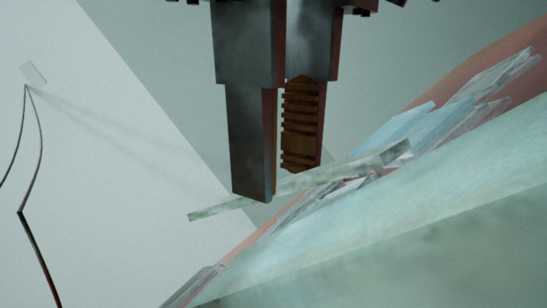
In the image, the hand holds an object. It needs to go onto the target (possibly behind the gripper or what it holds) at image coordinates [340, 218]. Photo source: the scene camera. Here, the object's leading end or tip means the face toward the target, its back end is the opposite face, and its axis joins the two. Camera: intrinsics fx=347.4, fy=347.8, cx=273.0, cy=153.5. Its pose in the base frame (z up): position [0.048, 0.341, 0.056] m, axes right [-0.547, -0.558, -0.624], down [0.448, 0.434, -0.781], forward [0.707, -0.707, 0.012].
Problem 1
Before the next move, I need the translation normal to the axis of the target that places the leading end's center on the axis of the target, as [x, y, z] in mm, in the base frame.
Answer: [-25.1, 10.9, 0.0]
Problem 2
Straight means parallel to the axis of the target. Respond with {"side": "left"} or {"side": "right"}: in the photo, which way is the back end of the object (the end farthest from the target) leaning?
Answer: {"side": "right"}
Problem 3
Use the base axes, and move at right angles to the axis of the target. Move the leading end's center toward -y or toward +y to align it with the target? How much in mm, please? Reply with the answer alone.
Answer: +y, 11 mm
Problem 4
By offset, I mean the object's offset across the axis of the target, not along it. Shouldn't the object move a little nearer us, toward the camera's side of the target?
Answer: Yes
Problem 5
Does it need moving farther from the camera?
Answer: No.
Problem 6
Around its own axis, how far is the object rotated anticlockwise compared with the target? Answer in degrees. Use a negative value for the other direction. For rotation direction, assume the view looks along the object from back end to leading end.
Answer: 6
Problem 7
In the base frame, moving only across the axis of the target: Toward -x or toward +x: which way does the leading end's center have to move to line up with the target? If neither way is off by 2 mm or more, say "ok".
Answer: -x
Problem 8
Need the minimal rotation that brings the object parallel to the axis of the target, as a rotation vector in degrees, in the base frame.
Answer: [-12, 12, 0]
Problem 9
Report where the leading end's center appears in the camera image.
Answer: (283, 190)
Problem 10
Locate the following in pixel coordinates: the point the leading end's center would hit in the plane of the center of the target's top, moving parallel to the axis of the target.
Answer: (308, 222)
